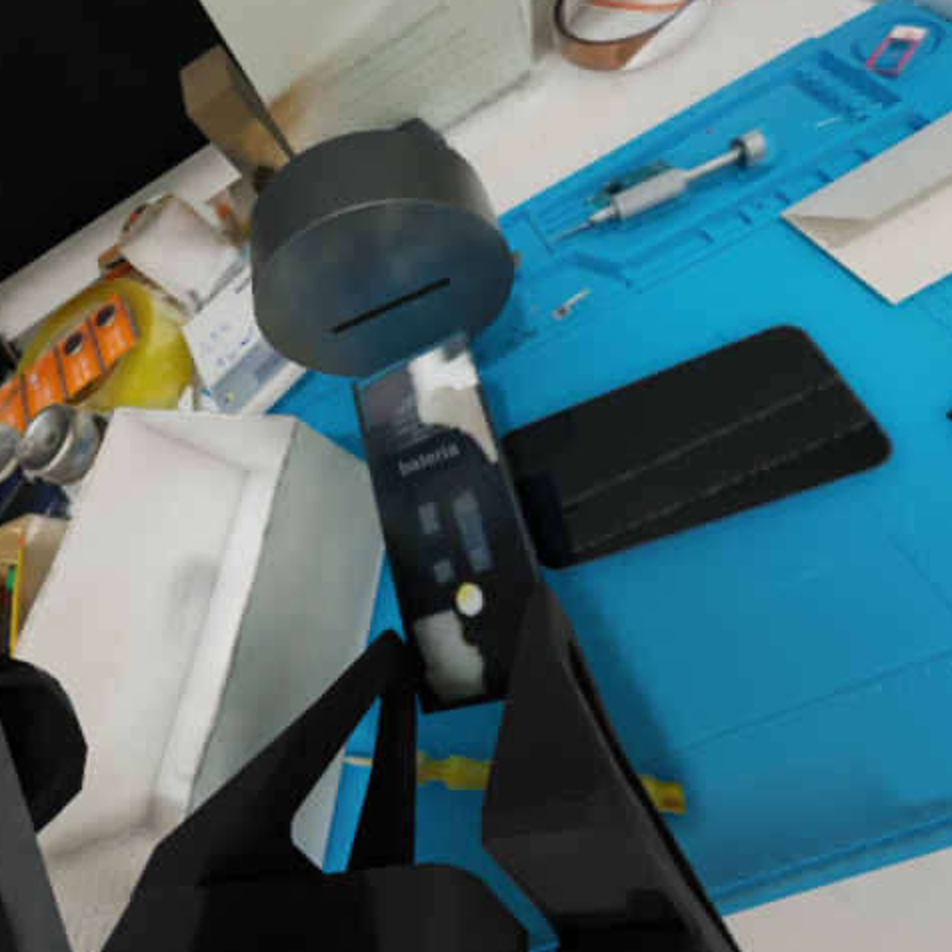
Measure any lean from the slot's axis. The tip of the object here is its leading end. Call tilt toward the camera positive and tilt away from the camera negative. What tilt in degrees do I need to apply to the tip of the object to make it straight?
-8°
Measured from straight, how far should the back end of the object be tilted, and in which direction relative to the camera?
8°, toward the camera
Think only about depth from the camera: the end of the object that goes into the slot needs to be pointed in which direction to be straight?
Away from the camera
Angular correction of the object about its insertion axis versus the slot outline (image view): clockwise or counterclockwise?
clockwise
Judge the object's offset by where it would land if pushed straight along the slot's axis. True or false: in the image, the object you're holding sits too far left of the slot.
False
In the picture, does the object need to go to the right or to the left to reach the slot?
It needs to go to the left.
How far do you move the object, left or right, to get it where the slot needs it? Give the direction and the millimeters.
1.6 mm left
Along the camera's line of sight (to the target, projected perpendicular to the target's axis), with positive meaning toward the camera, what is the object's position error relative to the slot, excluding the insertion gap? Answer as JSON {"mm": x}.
{"mm": -4.7}
